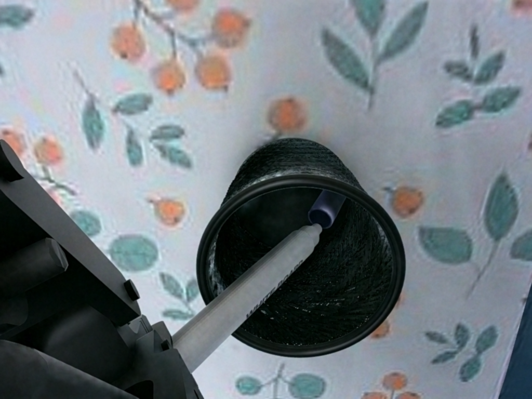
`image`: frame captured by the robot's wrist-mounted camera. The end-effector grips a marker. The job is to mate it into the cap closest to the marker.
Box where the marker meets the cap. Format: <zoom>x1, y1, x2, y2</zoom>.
<zoom>270, 190, 370, 290</zoom>
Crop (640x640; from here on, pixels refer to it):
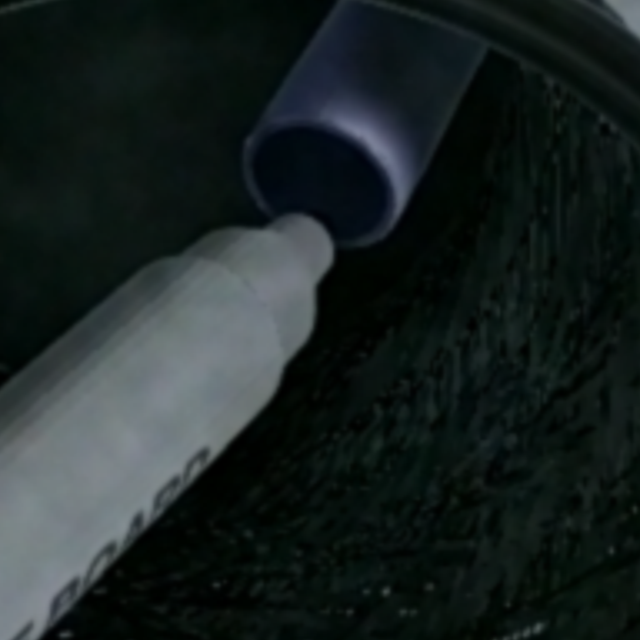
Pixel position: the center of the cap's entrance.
[319, 184]
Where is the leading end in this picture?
[328, 220]
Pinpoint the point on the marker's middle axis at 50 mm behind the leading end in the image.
[59, 470]
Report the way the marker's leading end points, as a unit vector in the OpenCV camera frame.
[0.53, -0.33, 0.78]
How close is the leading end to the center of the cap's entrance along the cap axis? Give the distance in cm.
0.30 cm
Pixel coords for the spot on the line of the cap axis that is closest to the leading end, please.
[307, 203]
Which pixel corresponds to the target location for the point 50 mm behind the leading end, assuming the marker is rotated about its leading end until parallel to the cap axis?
[101, 613]
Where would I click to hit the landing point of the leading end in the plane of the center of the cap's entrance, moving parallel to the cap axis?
[339, 200]
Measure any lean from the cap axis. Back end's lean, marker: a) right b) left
b
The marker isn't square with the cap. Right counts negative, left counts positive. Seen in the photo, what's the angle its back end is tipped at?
10°
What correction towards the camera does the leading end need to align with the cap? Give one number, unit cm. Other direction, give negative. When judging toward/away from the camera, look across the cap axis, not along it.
0.06
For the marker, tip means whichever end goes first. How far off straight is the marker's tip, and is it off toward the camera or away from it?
13°, away from the camera
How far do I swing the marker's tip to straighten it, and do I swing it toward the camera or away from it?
13°, toward the camera
